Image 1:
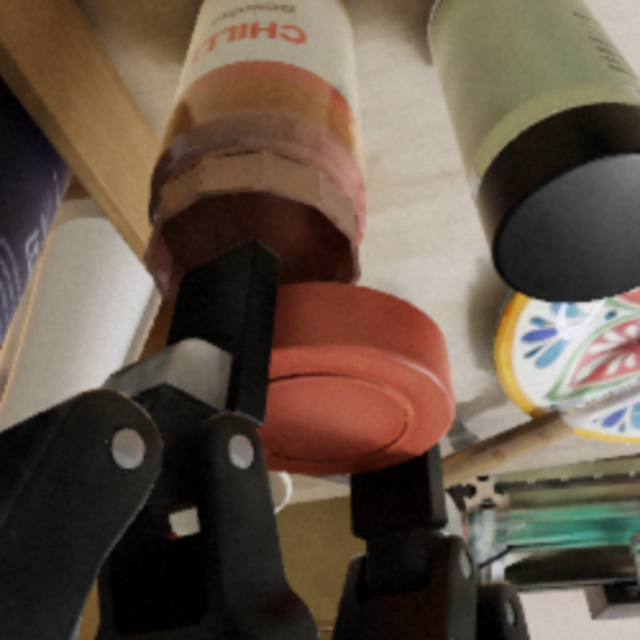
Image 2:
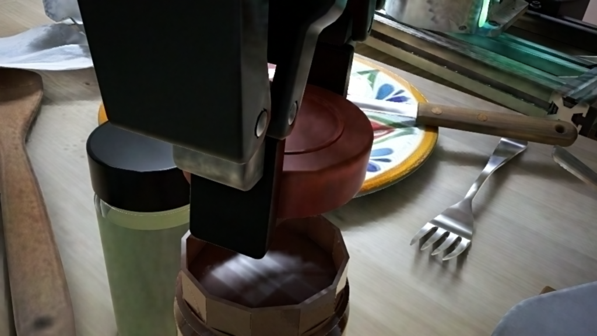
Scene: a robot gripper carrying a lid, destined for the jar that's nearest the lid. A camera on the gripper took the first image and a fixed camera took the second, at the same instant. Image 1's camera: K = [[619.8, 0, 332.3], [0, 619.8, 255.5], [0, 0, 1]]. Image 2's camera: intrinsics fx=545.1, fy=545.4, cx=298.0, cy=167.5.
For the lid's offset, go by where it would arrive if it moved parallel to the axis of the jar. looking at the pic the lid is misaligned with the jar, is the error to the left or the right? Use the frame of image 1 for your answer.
to the right

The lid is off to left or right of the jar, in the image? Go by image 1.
Right

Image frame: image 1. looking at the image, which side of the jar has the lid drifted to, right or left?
right

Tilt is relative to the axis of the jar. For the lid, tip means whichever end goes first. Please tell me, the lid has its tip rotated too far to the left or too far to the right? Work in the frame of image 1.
Too far to the right.

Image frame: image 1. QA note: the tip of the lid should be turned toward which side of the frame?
Left

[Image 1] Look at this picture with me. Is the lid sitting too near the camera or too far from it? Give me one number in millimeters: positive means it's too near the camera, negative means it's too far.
-10.6 mm

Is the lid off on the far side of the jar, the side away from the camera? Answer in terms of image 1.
Yes

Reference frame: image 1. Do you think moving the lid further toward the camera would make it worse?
No
